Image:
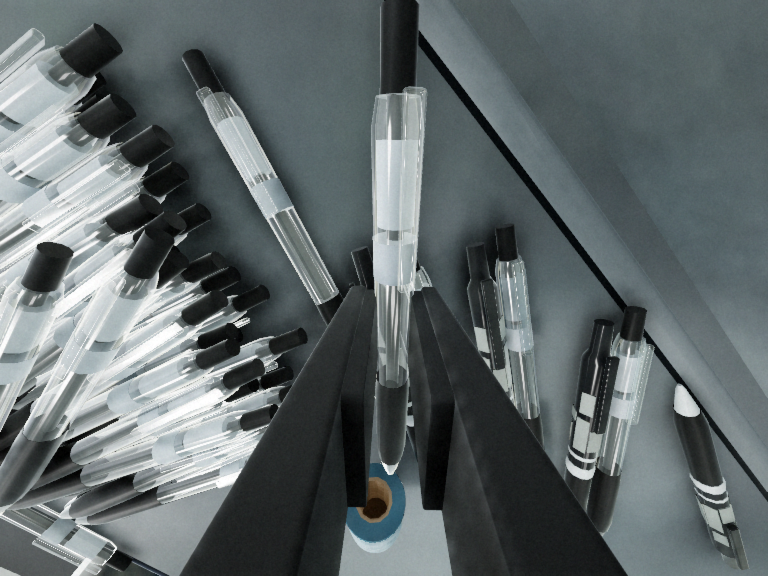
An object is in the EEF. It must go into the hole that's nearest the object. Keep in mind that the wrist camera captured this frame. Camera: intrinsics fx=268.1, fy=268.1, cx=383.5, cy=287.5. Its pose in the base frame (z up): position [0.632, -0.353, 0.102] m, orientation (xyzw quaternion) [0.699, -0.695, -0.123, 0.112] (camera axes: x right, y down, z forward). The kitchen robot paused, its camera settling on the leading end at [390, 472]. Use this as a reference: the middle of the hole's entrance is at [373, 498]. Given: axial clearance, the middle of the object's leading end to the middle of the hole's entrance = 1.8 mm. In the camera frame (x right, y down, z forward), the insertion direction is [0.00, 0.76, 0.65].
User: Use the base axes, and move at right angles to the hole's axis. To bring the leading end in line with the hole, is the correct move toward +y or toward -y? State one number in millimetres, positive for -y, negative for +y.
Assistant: -6.5

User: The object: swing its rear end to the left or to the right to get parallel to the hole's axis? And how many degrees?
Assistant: 0°

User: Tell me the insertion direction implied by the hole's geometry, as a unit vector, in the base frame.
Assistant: [-0.93, 0.00, -0.37]

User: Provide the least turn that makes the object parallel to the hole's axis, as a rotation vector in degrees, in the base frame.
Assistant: [0, -11, 0]

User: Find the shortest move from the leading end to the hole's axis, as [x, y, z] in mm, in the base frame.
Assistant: [-3.1, 6.5, 8.0]

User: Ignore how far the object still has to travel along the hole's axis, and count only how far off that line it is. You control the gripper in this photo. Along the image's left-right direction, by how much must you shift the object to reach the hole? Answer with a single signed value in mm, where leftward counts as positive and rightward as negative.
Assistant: +6.6 mm

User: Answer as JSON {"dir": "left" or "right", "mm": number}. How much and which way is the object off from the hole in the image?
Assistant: {"dir": "right", "mm": 6.6}

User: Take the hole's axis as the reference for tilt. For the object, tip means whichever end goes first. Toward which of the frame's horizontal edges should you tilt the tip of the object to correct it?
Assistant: Toward the top edge

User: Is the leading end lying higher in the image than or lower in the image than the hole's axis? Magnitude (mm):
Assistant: 8.5 mm higher

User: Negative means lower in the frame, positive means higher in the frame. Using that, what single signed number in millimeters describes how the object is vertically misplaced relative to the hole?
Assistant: +8.5 mm
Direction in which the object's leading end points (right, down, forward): [0.00, 0.87, 0.49]
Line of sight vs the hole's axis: 11°
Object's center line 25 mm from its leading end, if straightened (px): [391, 450]
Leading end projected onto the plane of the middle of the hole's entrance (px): [390, 473]
